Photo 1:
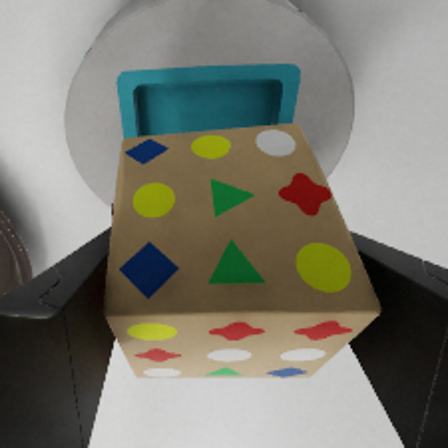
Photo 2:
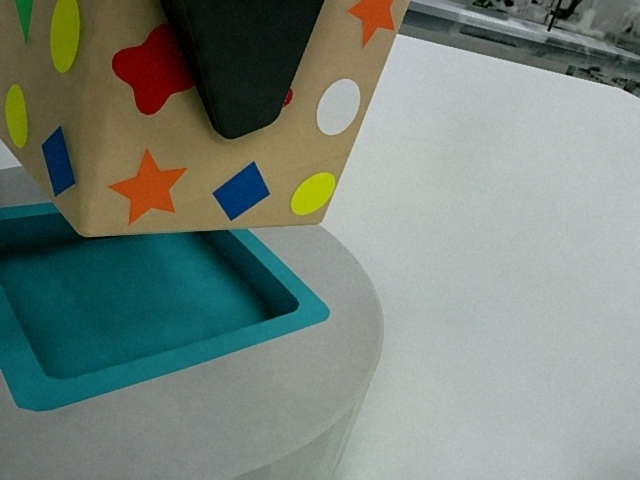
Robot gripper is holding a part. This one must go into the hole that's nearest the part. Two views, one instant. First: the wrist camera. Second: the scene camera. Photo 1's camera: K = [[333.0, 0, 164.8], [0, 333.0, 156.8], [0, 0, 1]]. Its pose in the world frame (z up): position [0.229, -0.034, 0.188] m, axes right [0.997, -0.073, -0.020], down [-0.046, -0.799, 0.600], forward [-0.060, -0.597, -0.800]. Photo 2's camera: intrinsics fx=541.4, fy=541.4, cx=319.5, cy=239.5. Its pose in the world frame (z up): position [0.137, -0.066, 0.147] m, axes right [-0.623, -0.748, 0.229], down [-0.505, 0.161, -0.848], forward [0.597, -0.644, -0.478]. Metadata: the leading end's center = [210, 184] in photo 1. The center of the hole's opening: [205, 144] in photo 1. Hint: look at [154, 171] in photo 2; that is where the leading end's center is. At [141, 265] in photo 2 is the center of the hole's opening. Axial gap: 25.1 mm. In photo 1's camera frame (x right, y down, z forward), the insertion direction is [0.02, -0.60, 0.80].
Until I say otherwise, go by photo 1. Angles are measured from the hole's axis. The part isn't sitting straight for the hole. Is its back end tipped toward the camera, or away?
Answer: Away

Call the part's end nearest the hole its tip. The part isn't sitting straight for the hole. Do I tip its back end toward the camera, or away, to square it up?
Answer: Toward

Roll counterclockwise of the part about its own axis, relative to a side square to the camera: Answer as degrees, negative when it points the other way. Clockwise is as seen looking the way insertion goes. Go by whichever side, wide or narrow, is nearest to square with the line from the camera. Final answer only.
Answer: -3

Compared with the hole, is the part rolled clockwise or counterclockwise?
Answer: counterclockwise

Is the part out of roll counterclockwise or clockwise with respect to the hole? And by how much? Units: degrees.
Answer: 3° counterclockwise

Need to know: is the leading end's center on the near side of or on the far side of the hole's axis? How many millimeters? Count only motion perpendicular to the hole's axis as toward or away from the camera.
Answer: 0.8 mm to the far side
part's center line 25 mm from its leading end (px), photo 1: [217, 244]
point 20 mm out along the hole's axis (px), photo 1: [210, 174]
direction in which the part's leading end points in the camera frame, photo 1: [0.01, -0.71, 0.70]
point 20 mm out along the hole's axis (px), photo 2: [148, 191]
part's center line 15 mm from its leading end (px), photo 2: [169, 106]
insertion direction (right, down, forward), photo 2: [-0.23, 0.85, 0.48]
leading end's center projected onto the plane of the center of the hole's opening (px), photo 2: [145, 265]
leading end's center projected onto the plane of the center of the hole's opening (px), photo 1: [205, 146]

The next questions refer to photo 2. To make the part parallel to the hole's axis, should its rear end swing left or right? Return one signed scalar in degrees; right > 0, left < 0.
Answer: -8

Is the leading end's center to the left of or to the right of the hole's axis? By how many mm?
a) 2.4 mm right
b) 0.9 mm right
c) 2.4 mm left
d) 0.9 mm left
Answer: b

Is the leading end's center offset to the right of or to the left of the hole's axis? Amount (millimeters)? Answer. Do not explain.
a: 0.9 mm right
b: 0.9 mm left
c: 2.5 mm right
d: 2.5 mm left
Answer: a
